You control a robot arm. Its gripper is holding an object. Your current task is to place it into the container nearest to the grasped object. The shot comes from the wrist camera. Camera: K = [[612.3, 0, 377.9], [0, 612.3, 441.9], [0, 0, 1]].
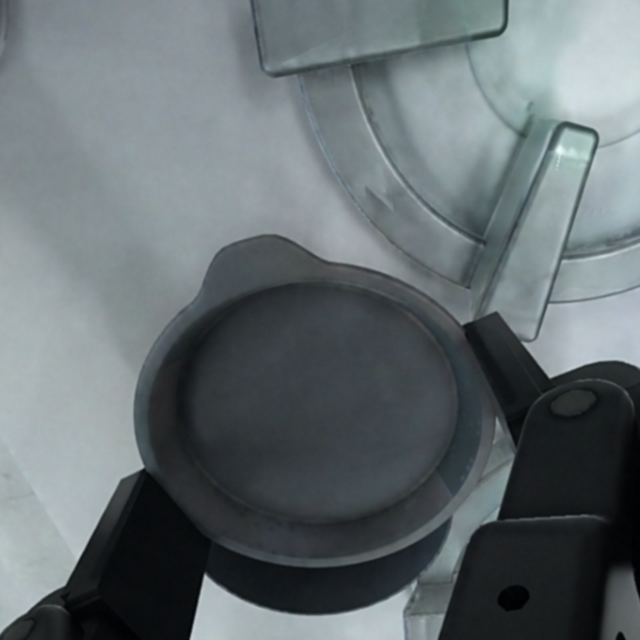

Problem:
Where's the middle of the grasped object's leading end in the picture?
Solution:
[319, 414]

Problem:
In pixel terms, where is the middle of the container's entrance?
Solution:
[317, 519]

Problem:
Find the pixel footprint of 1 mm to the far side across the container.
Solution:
3.5

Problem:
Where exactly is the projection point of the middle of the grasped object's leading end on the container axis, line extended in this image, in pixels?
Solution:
[316, 528]

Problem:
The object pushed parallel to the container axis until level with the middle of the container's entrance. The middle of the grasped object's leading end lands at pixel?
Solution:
[319, 406]

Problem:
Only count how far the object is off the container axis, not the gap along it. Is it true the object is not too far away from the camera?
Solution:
Yes

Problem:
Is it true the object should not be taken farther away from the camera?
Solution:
No

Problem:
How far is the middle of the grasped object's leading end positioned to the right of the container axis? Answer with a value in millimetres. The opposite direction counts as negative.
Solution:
0

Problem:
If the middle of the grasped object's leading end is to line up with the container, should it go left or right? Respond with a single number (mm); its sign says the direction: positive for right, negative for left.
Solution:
0

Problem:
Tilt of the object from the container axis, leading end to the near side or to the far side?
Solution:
near side

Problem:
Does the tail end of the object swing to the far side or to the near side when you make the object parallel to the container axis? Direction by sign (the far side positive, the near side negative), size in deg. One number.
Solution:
-2
